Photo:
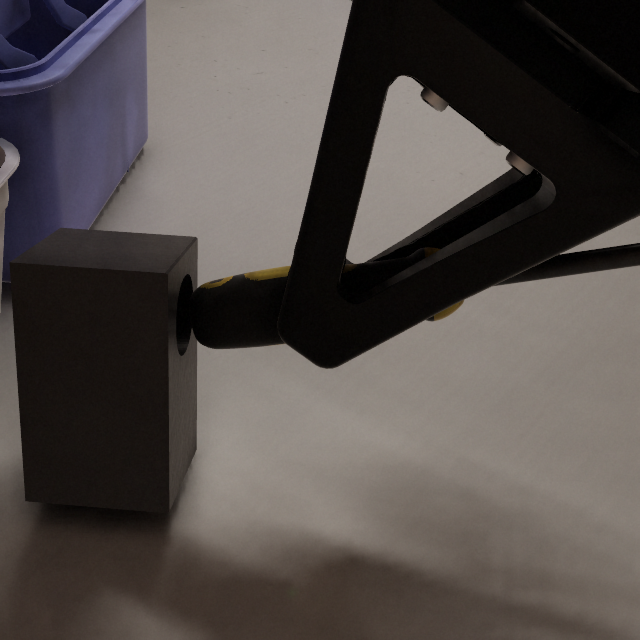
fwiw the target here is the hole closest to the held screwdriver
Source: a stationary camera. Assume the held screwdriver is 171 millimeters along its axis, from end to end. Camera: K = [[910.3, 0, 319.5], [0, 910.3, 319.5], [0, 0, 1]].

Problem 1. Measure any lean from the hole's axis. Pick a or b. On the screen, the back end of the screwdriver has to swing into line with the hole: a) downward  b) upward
a

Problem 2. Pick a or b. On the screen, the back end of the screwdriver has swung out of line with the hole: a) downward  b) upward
b

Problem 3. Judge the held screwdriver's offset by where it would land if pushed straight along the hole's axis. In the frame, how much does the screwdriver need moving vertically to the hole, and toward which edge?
0.7 mm, toward the top edge

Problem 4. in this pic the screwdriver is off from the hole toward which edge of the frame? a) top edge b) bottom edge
b

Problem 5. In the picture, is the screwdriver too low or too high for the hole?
It's too low in the picture.

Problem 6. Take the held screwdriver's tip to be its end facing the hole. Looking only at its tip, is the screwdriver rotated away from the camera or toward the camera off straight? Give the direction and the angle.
Away from the camera, 4°

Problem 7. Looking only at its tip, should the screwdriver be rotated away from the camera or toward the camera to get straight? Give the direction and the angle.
Toward the camera, 4°
